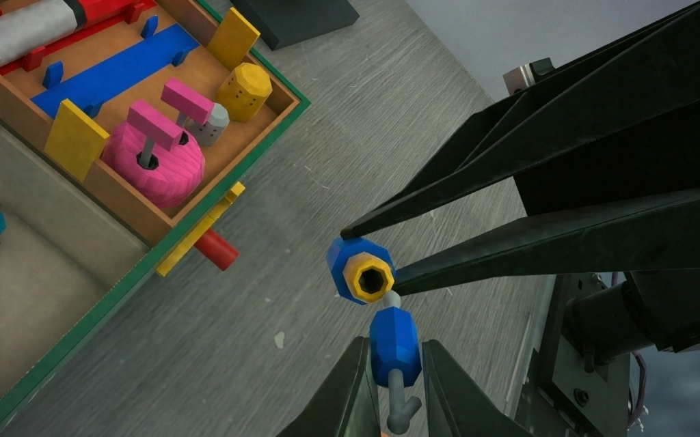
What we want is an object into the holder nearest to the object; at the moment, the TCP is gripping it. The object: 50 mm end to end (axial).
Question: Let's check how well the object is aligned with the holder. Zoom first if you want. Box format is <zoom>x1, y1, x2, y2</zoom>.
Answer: <zoom>330, 250, 450, 370</zoom>
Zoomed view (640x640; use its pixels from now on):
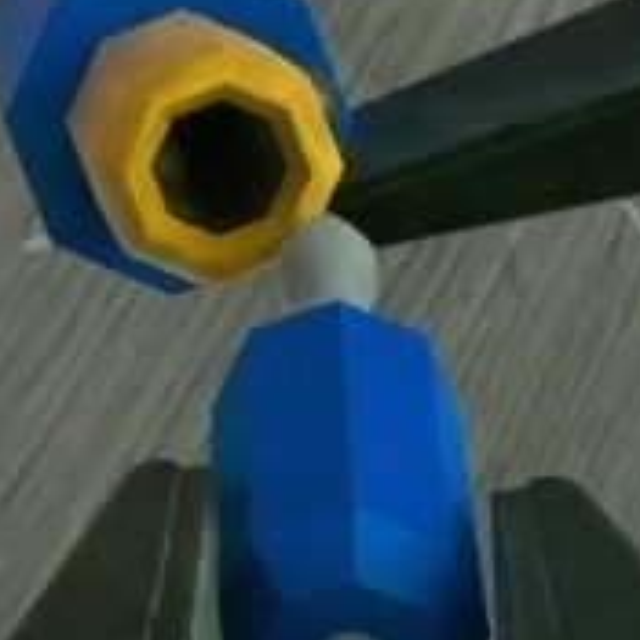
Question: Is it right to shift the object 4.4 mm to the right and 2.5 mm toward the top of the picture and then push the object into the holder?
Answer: Not yet. That move goes the wrong way. Tilt the object's back end 7 degrees to the right and 14 degrees toward the top of the picture, pivoting on its leading end. Move the object 4.4 mm to the left and 2.5 mm toward the top of the picture. Then guide it straight in.
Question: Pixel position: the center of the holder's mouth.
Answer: (223, 170)
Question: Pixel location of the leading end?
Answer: (323, 228)
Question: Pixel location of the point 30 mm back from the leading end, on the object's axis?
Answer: (344, 584)
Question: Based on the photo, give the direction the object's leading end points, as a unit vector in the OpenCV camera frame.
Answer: [0.05, -0.28, 0.96]
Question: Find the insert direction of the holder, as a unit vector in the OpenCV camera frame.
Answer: [-0.07, -0.05, 1.00]
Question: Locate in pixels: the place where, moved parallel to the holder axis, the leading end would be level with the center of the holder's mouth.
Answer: (319, 222)
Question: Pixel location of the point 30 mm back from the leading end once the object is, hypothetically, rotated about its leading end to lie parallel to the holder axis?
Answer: (448, 394)
